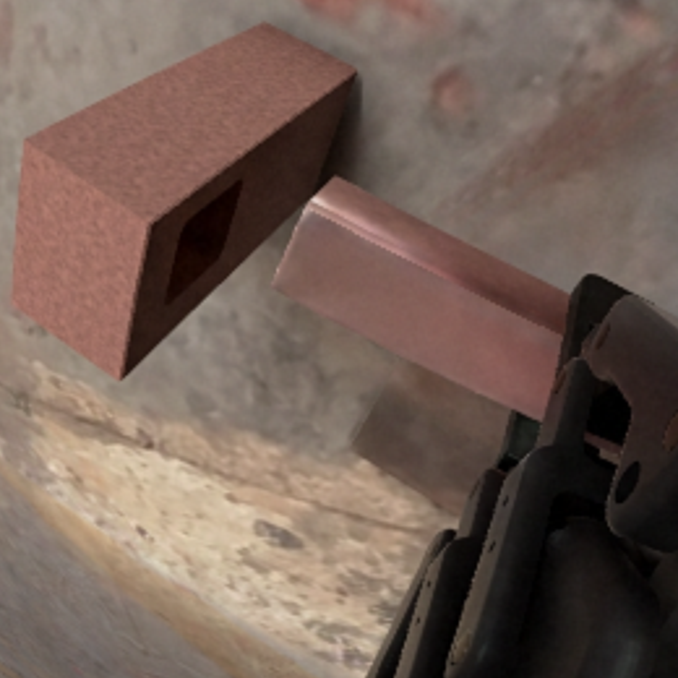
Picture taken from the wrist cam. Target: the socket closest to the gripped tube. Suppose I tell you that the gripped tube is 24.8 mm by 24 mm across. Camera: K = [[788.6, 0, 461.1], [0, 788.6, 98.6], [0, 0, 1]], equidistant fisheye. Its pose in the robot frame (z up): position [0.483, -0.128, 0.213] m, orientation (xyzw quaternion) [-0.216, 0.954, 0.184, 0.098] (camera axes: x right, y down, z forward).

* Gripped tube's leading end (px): [303, 230]
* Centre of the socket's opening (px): [204, 241]
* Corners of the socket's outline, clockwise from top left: [182, 224], [246, 174], [221, 256], [162, 311]
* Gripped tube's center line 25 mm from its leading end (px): [398, 280]
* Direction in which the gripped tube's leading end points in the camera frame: [-0.89, -0.45, 0.03]
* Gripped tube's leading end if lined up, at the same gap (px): [272, 282]
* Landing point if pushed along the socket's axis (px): [235, 191]

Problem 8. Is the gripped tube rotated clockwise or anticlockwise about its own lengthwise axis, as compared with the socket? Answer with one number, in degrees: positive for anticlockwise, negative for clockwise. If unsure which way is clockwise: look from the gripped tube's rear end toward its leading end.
-10

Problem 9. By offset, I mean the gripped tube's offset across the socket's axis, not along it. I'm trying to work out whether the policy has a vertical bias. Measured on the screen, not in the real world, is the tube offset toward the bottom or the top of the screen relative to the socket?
Top

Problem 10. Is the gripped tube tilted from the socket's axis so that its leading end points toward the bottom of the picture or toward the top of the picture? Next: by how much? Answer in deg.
1° down

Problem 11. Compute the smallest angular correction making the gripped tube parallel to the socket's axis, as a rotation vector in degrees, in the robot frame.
[0, 4, 2]

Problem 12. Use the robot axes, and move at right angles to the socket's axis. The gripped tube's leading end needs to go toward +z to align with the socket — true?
Yes

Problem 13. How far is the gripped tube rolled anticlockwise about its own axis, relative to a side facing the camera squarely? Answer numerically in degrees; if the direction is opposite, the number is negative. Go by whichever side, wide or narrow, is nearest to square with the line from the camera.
27

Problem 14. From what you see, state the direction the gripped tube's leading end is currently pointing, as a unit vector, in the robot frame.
[1.00, -0.03, 0.07]

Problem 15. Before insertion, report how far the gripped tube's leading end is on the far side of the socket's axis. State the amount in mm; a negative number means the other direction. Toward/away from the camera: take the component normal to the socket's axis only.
2

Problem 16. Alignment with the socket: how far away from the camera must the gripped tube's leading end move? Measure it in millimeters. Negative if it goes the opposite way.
-2

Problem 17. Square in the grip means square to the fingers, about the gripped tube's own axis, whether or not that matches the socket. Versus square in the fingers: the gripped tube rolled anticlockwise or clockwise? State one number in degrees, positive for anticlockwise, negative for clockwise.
-11
